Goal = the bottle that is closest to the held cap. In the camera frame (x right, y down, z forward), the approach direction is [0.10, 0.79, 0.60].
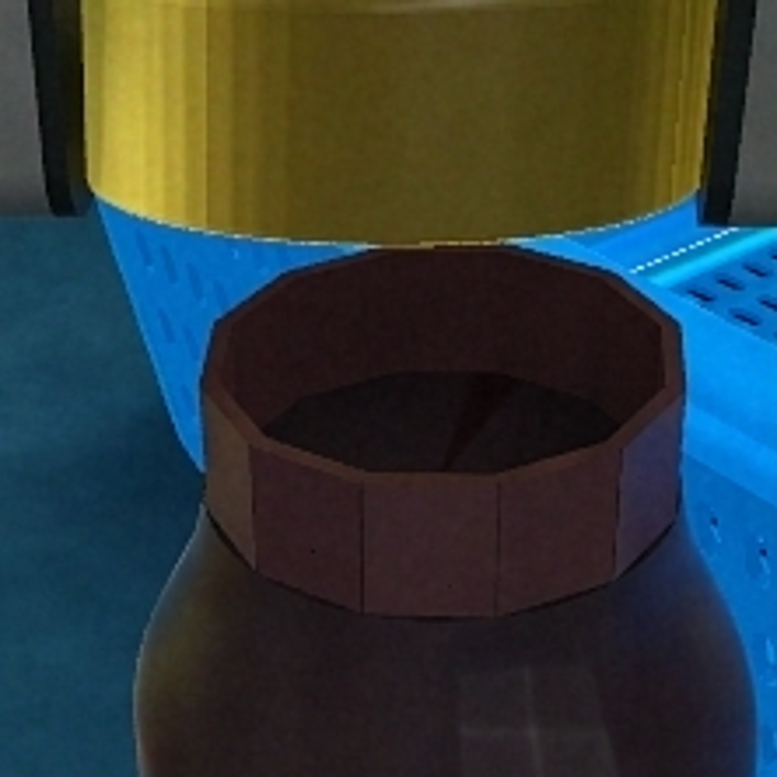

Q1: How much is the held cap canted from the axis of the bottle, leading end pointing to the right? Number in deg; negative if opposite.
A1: -1.9
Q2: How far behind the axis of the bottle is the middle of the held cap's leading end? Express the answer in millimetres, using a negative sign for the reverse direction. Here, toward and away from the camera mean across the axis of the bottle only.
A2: -2
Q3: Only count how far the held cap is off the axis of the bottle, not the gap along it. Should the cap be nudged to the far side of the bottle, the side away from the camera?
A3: Yes
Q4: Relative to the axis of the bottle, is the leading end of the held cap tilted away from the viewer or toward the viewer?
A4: Toward
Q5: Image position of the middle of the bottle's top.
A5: (441, 354)
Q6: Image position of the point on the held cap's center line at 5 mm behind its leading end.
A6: (391, 98)
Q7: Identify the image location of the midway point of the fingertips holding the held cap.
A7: (391, 89)
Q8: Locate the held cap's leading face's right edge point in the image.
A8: (700, 175)
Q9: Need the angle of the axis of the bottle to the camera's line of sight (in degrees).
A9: 59.6°
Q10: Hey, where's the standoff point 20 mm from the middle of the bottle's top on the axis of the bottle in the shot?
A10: (443, 88)
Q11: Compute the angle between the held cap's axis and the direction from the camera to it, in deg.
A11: 78.0°
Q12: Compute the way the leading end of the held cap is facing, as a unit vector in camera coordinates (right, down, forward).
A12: [0.03, 0.92, 0.40]
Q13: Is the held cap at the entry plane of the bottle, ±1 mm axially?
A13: No
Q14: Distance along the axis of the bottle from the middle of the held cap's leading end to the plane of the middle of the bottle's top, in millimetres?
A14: 15 mm
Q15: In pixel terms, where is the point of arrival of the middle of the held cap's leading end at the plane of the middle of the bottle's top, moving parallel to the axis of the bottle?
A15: (390, 367)
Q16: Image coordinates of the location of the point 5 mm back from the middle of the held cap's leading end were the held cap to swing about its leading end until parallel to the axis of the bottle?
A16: (388, 103)
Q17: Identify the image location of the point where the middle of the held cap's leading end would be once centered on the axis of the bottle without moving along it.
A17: (442, 161)
